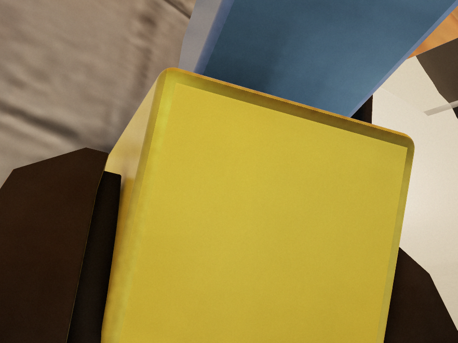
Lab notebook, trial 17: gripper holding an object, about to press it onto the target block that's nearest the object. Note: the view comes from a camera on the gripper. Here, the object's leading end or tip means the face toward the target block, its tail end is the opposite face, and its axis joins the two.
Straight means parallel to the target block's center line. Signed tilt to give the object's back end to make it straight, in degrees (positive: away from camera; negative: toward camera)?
-17°
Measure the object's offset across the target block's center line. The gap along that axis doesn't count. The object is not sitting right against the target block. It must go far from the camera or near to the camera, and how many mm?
Far from the camera, by 1.5 mm.
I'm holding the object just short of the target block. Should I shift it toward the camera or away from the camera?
I should shift it away from the camera.
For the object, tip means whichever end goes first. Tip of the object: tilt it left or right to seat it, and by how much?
Left by 5°
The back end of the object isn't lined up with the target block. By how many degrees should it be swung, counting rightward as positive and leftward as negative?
+5°
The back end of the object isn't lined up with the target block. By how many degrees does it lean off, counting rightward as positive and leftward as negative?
-5°
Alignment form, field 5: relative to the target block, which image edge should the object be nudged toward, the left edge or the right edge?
Right edge
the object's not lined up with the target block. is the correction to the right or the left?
to the right
